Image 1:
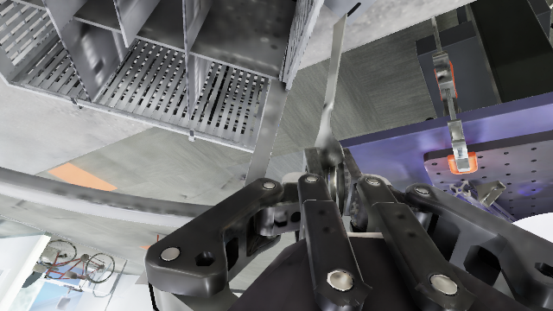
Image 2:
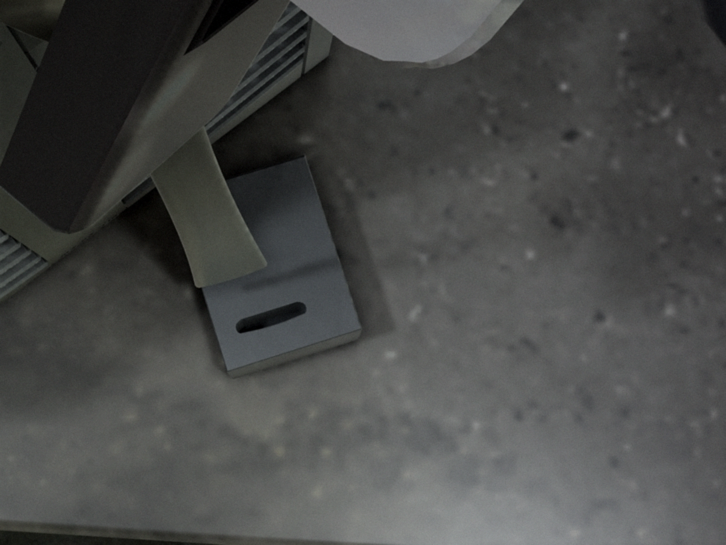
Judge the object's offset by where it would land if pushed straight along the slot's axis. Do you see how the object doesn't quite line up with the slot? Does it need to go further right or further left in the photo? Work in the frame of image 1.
It needs to go further right.

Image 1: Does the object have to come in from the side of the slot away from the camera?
No

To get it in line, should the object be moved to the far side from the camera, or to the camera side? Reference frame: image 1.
To the far side from the camera, 2 mm.

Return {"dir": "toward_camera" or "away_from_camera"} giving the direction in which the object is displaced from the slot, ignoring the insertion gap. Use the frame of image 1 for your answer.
{"dir": "toward_camera"}
